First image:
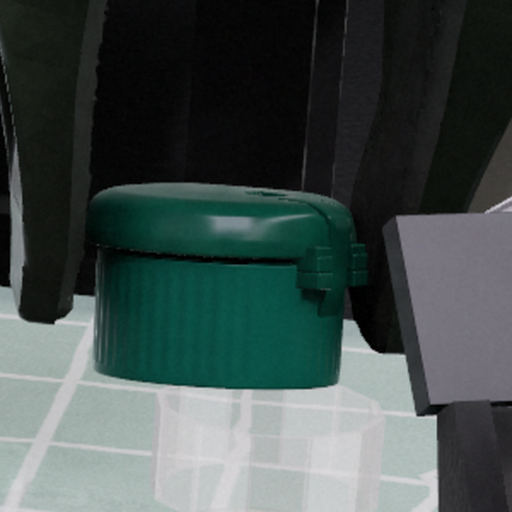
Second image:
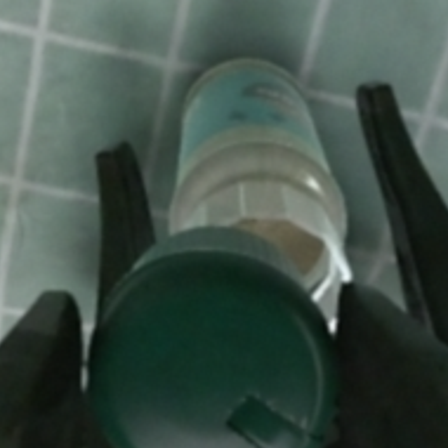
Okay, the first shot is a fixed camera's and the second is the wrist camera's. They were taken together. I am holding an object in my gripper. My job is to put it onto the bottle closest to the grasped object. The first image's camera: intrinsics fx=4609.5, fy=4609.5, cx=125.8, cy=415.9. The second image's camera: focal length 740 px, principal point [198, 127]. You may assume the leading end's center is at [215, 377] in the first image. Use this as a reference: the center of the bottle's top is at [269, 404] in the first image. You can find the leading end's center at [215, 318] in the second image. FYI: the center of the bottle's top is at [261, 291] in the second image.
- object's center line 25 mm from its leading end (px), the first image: [224, 191]
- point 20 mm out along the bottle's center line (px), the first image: [281, 262]
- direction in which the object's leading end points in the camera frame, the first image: [-0.05, 0.99, 0.11]
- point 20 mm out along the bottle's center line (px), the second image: [268, 363]
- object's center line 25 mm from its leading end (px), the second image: [214, 391]
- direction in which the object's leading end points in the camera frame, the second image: [0.03, -0.15, 0.99]
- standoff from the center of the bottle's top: 4.4 mm
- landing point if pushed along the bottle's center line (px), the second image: [215, 303]
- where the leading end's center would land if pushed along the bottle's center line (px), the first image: [213, 408]

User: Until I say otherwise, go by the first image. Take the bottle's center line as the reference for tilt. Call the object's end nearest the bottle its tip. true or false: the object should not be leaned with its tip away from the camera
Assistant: false

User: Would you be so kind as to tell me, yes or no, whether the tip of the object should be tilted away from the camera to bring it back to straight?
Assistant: Yes

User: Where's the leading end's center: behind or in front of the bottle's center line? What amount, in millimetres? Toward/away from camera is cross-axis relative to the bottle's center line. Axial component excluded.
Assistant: in front, 3.7 mm

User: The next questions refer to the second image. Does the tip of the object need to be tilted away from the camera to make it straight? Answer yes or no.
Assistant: no

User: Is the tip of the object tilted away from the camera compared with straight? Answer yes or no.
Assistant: yes
